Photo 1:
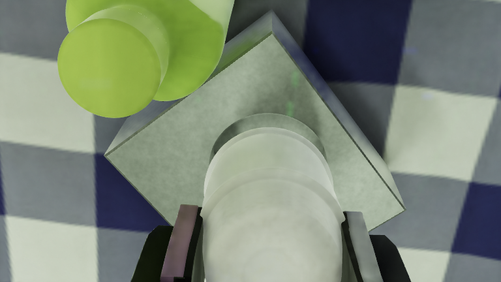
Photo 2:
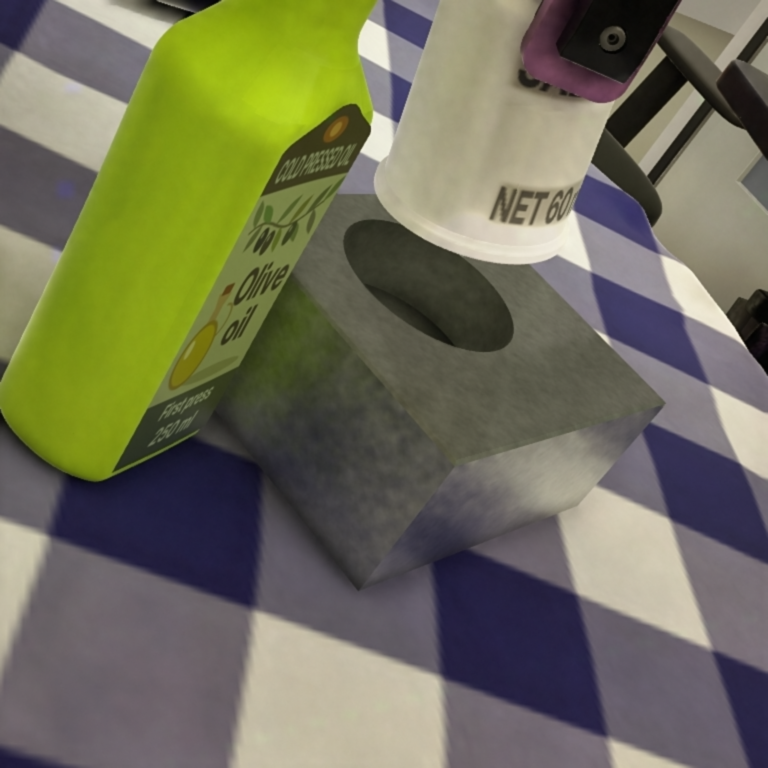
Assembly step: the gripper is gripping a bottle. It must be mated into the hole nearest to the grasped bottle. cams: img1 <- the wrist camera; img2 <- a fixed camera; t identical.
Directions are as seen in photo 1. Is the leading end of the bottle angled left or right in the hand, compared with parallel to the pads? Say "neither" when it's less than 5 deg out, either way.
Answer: neither
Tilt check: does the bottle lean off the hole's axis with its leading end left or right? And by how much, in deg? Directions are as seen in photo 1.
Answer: Left, 1 deg
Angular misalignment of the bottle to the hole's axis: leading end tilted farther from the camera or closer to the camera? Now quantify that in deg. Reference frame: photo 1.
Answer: Farther, 14 deg
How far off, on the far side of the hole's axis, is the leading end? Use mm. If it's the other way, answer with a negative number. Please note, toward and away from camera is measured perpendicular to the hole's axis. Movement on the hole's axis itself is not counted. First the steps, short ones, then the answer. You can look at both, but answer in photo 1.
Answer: Photo 1: leading end at (268, 190), hole at (268, 168)
Photo 2: leading end at (470, 208), hole at (430, 283)
Let g be the gap along the axis, d the offset away from photo 1's camera, and s the offset to the right in photo 1
s ≈ 0.2 mm
In photo 1 it looks 7.6 mm out along the axis: 0.46 g + 0.89 d = 7.6
In photo 2 it looks 18.5 mm out along the axis: 0.9 g + 0.19 d + 0.39 s = 18.5
Solving: g = 21.0 mm, d = -2.3 mm
Answer: -2.3
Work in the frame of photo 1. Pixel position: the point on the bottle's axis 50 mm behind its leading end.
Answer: (271, 243)
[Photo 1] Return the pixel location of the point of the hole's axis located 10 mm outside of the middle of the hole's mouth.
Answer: (268, 180)
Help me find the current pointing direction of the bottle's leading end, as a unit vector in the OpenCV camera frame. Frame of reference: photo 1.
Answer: [0.02, -0.18, 0.98]
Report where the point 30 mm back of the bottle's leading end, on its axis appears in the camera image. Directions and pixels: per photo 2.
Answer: (515, 83)
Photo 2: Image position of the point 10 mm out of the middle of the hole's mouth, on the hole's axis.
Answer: (453, 250)
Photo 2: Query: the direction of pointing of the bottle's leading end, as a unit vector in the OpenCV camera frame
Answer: [-0.27, 0.77, 0.57]
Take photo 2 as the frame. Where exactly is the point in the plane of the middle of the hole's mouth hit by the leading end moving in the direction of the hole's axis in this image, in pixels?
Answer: (422, 279)
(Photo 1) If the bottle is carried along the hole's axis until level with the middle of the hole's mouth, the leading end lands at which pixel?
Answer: (268, 163)
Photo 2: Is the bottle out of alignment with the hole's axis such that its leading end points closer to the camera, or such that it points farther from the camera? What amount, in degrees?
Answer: Farther, 5 deg
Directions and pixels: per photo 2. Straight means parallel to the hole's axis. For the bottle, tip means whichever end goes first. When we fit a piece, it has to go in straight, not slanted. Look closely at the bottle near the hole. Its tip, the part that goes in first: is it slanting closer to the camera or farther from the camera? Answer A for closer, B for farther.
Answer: B
